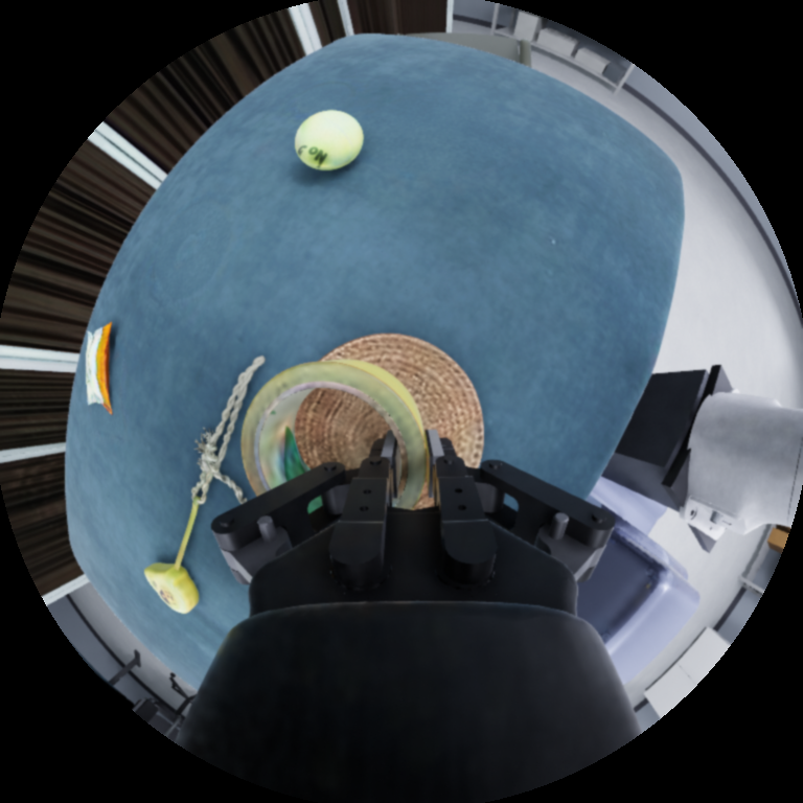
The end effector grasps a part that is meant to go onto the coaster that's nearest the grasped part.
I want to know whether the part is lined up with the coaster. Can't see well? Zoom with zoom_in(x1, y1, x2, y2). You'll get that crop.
zoom_in(150, 240, 540, 630)
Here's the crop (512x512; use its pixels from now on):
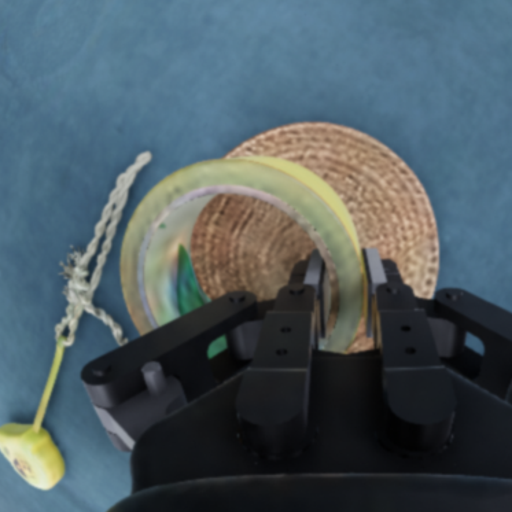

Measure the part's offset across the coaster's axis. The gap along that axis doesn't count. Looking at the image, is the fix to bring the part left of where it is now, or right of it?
The fix is to bring it right.

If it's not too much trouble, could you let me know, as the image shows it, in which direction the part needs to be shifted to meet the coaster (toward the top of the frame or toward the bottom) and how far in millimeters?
Toward the bottom of the frame, 4 mm

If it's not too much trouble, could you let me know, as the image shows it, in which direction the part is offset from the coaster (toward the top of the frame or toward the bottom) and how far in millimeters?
Toward the top of the frame, 4 mm

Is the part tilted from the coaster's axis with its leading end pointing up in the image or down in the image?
up
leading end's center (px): (259, 257)
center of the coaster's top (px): (305, 256)
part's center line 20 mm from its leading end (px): (249, 269)
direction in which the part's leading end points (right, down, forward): [0.04, -0.17, 0.99]
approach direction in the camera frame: [0.06, -0.02, 1.00]

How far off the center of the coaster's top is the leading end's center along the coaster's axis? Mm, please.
Can't tell exactly from nearly end-on: probably 24 to 46 mm. A look from the side would help.
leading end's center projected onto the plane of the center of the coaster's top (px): (272, 249)
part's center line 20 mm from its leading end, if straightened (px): (248, 263)
